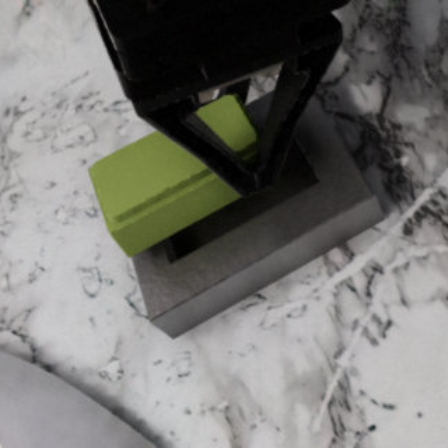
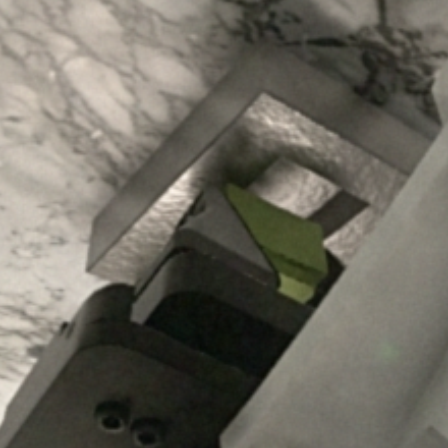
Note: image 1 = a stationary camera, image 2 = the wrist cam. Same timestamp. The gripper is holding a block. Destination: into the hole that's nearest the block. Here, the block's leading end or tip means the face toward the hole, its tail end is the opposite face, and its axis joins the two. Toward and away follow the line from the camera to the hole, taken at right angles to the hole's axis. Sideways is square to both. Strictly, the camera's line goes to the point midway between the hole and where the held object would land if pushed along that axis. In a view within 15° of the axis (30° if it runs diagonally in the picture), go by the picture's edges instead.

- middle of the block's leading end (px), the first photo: (192, 185)
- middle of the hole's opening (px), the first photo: (231, 188)
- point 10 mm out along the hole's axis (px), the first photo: (222, 176)
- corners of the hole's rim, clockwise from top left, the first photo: (146, 195), (286, 119), (320, 181), (169, 264)
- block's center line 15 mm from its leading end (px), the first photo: (180, 164)
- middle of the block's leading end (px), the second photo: (215, 270)
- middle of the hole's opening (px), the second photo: (257, 241)
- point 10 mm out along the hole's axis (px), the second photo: (258, 268)
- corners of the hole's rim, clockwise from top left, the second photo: (153, 273), (281, 156), (371, 204), (237, 307)
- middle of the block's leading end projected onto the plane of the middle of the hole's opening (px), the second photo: (215, 254)
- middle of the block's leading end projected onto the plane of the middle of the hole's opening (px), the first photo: (197, 192)
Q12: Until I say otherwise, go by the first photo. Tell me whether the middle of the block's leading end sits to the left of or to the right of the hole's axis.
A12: left
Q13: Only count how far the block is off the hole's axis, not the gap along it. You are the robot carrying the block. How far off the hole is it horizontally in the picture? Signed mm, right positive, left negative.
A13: -11 mm
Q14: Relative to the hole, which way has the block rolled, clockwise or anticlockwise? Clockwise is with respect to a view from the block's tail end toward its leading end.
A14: anticlockwise
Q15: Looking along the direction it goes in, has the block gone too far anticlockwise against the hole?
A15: Yes
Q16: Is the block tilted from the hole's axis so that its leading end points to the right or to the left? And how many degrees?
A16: left, 6°
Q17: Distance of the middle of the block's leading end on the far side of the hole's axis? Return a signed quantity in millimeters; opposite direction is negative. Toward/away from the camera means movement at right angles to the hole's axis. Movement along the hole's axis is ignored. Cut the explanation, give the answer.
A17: 9
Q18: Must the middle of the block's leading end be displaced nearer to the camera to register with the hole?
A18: yes
